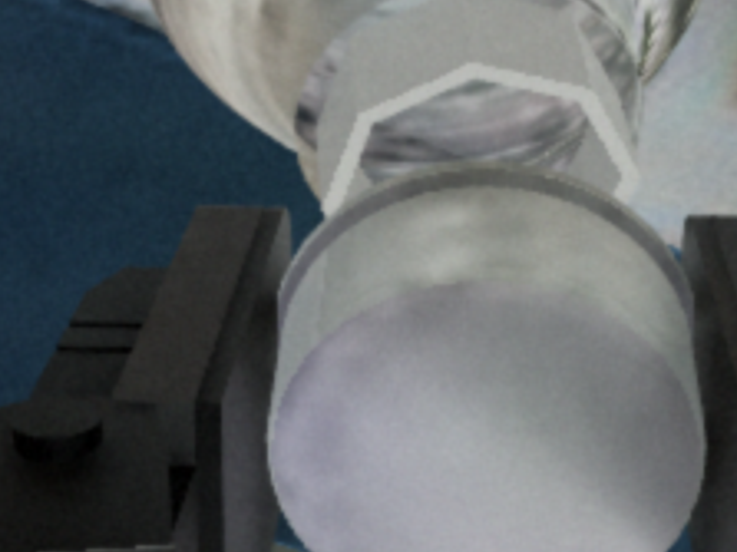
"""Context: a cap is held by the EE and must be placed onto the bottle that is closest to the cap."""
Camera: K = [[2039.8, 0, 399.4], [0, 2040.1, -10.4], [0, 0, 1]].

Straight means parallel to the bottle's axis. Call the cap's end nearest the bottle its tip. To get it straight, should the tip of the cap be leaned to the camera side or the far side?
Lean it 10° to the camera side.
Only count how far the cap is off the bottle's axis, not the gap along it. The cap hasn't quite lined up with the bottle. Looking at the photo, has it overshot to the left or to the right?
It has overshot to the left.
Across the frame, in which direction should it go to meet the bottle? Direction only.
right
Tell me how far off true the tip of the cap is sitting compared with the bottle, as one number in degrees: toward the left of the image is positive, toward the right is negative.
-6°
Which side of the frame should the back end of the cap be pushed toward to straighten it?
Right
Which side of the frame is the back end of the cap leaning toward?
Left
